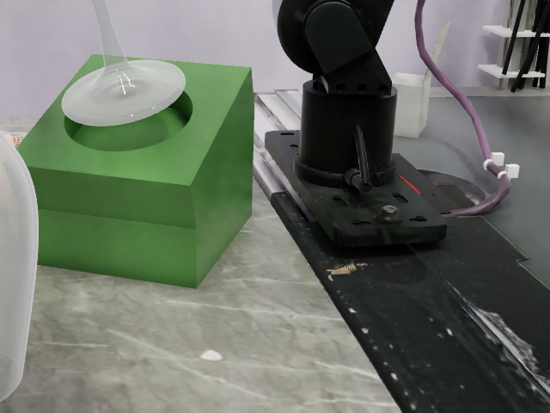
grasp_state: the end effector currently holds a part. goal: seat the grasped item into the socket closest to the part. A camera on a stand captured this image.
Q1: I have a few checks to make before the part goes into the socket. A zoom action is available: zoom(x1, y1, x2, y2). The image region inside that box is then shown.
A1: zoom(10, 20, 240, 250)
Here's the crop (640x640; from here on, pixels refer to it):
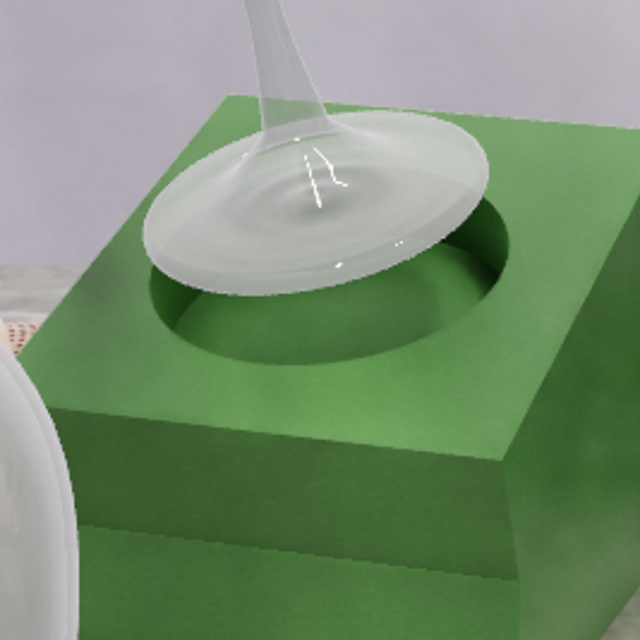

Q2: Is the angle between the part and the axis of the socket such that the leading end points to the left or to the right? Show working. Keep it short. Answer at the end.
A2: Leading end at [319, 209]
30 mm back along its center line: [281, 72]
If it were straight, that would be at [293, 76]
The difference has a component of 11.8 px to the left
At about 5.27 px/mm, that's 11.8 / 5.27 = 2.2 mm
Its tail end leans asin(2.2 / 30) = 4° that way, so its leading end points to the right
=> Right

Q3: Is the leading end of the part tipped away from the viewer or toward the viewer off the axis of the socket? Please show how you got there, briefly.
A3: Leading end at [319, 209]
30 mm back along its center line: [281, 72]
If it were straight, that would be at [293, 76]
The difference has a component of 6.7 px away from the viewer
At about 2.49 px/mm, that's 6.7 / 2.49 = 2.7 mm
Its tail end leans asin(2.7 / 30) = 5° that way, so its leading end points toward the viewer
=> Toward

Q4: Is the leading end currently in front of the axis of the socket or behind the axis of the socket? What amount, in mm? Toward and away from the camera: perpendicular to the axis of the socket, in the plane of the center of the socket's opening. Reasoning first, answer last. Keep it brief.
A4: Leading end at [319, 209], socket at [330, 259]
Gap along the axis ≈ 11.7 mm
Pushed straight in, it lands at [329, 258]
Its miss has a component of 1.7 px away from the viewer
Scale that way ≈ 2.66 px/mm
Offset = 1.7 / 2.66 = 0.6 mm
=> 0.6 mm behind

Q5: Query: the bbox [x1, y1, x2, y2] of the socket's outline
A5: [150, 166, 509, 364]

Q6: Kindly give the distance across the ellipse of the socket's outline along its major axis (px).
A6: 362

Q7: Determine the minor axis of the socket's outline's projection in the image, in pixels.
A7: 193
